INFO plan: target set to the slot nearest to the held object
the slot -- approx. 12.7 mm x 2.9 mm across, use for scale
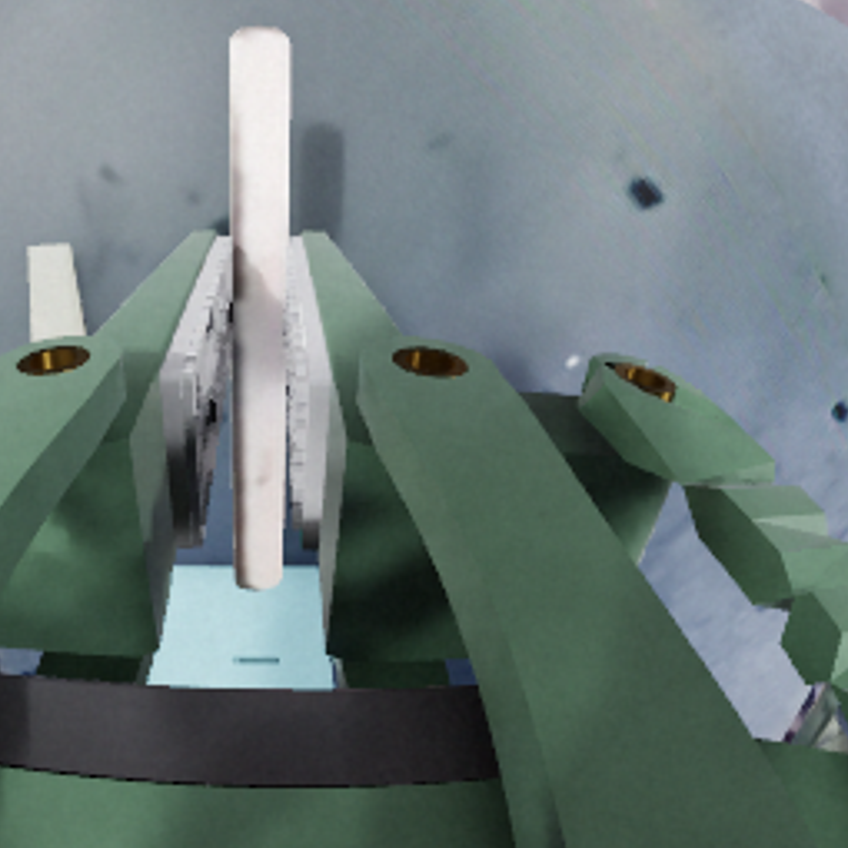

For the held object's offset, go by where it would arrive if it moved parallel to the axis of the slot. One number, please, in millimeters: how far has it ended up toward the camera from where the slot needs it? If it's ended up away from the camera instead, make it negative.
+3.4 mm
